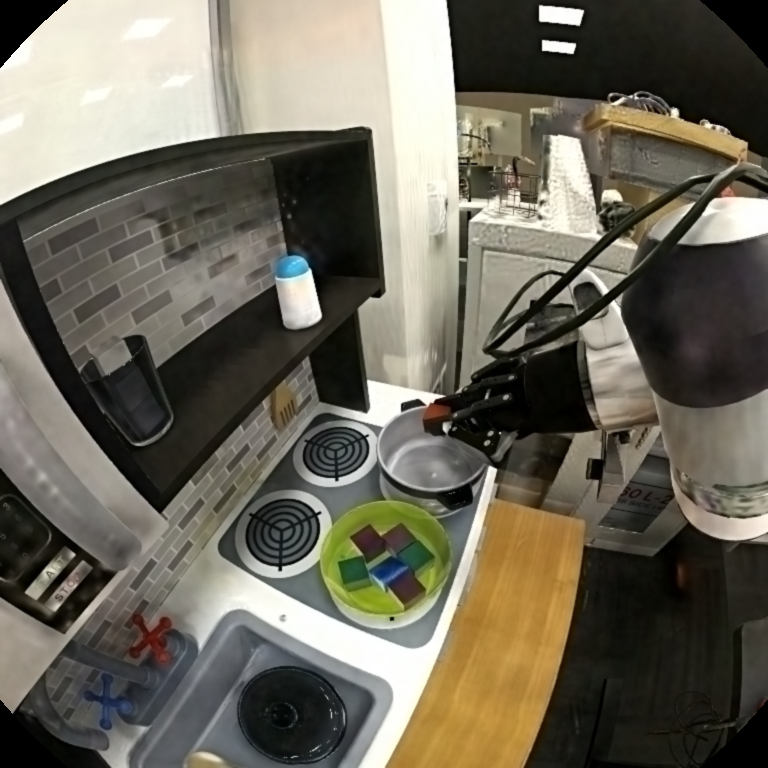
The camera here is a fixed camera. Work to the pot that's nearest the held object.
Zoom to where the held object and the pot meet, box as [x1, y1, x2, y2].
[340, 350, 530, 540]
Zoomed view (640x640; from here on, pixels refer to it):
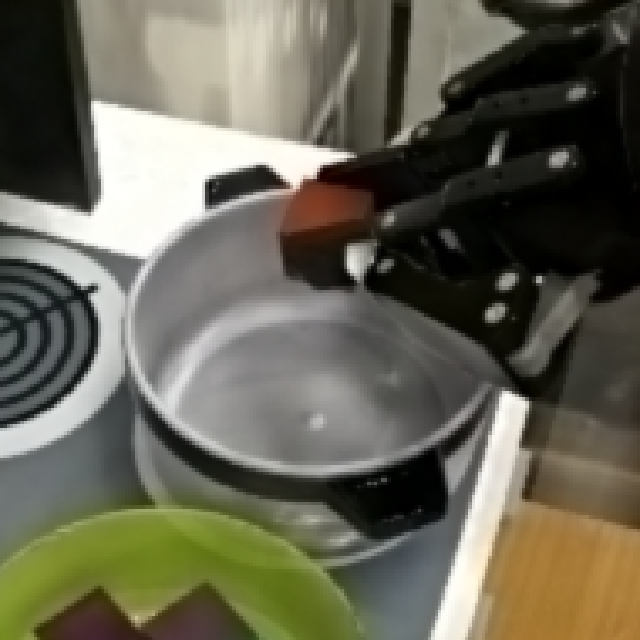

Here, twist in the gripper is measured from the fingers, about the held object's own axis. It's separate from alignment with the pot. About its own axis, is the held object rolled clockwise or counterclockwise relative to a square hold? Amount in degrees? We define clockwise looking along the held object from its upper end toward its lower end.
0°

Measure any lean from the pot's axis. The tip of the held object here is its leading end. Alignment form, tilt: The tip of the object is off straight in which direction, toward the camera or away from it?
The tip is off straight by 8° away from the camera.

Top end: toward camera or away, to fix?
away

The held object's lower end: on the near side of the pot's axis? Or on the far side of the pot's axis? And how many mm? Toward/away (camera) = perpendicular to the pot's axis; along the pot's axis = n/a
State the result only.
Far side, 22.6 mm

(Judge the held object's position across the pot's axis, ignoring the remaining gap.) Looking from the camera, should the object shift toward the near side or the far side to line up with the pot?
Near side

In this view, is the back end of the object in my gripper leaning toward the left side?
Yes

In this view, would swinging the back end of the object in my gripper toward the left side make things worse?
Yes

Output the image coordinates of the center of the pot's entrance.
[314, 313]

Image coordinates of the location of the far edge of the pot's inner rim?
[319, 191]

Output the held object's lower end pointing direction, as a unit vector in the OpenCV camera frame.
[0.19, 0.69, 0.70]

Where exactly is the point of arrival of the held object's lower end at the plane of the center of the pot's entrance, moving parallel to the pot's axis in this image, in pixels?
[330, 264]

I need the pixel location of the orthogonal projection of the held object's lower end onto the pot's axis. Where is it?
[314, 306]
